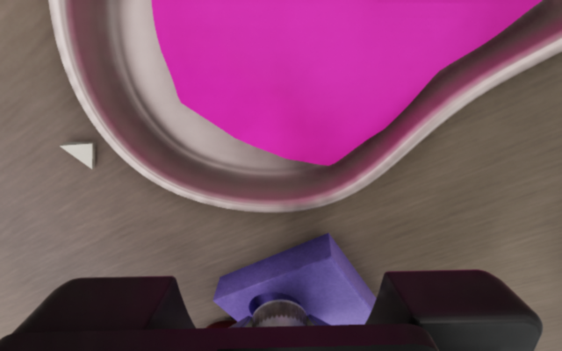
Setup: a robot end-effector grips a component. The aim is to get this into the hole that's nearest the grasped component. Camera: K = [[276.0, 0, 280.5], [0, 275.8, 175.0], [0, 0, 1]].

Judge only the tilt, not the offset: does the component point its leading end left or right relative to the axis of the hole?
left
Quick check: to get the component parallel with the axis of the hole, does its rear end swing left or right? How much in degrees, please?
5° left
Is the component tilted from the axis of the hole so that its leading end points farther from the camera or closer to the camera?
farther
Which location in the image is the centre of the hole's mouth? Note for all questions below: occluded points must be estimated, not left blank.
(275, 309)
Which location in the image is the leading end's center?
(279, 320)
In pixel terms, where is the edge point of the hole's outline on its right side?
(303, 312)
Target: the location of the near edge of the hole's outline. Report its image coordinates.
(277, 292)
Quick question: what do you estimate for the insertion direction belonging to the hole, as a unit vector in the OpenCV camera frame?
[0.06, -0.52, 0.85]
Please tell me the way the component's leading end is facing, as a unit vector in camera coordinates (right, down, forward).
[-0.04, -0.38, 0.93]
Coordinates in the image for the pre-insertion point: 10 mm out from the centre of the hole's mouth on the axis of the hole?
(274, 327)
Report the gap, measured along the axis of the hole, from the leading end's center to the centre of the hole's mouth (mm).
5.9
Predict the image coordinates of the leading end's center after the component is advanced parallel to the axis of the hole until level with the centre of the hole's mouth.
(280, 309)
